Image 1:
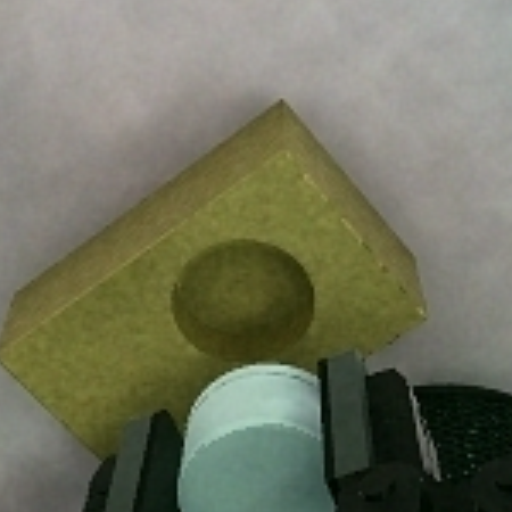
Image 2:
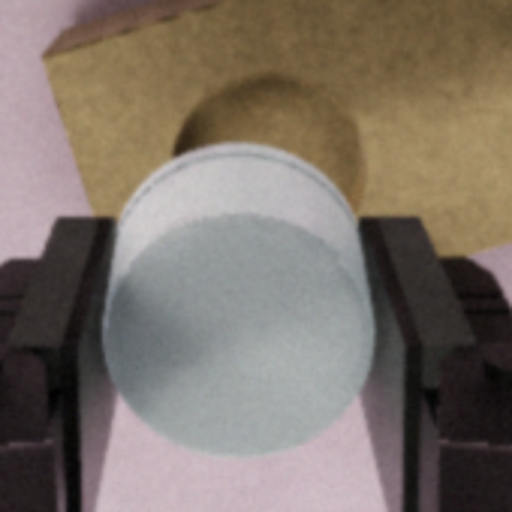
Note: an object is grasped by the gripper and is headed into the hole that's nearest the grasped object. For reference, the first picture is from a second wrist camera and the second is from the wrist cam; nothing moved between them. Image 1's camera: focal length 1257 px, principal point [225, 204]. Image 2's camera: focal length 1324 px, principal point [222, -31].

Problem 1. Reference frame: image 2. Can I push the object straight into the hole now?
No. Swing the object's back end 8° toward the top of the picture, pivoting on its leading end. Shift the object 5.2 mm to the right and 1.5 mm toward the bottom of the picture. Then guide it straight in.

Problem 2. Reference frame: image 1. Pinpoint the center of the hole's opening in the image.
[243, 302]

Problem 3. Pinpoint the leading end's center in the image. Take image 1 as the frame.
[270, 439]

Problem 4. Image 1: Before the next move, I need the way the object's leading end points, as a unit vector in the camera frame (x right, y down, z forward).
[0.07, -0.33, 0.94]

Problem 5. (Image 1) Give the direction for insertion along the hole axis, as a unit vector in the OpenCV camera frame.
[0.02, -0.45, 0.90]

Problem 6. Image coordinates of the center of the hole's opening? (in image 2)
[269, 169]

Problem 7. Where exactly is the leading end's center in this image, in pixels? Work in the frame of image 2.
[237, 259]

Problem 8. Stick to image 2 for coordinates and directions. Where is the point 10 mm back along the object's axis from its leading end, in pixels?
[238, 299]

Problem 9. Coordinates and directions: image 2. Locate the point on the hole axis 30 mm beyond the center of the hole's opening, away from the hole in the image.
[276, 227]

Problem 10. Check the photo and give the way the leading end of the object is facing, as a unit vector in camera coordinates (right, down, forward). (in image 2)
[0.01, -0.24, 0.97]

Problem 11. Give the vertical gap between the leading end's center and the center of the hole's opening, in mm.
47.3 mm

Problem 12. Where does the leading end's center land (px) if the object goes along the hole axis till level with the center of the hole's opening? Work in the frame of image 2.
[236, 160]

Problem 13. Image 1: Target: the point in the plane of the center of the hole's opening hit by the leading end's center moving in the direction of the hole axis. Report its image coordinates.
[268, 301]

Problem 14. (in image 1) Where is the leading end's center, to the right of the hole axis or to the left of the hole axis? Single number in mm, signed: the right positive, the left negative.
5.4

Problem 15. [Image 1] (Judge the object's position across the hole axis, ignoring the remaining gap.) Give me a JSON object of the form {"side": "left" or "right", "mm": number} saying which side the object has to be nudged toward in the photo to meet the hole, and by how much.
{"side": "left", "mm": 5.4}
